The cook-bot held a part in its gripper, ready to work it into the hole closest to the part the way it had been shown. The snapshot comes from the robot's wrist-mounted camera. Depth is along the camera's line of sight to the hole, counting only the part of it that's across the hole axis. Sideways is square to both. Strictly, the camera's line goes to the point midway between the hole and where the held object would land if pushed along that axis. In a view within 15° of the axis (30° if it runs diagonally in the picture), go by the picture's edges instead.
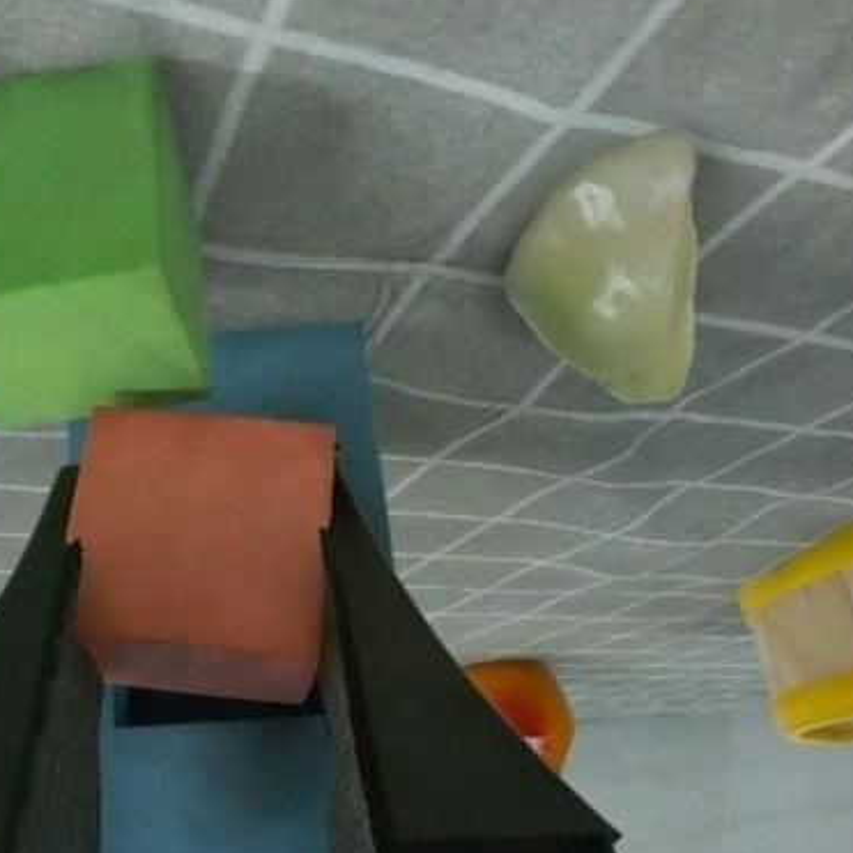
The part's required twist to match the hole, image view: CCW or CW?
CCW
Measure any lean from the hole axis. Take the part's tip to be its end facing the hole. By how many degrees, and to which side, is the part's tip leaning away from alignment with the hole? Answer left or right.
6 degrees, left
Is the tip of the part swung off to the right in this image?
No.
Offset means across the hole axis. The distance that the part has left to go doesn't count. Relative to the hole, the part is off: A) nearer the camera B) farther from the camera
B
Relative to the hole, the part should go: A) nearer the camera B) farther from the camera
A
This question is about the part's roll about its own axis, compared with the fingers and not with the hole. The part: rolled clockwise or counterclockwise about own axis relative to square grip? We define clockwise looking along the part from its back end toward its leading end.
clockwise
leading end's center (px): (208, 595)
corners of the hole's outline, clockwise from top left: (111, 533), (311, 513), (331, 714), (113, 730)
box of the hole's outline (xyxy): [111, 513, 331, 730]
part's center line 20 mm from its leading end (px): (203, 557)
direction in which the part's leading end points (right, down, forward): [0.02, 0.39, 0.92]
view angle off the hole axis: 16°
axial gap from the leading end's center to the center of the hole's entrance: 6.0 mm
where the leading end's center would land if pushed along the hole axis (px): (214, 604)
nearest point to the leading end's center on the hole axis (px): (210, 610)
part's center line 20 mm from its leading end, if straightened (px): (188, 560)
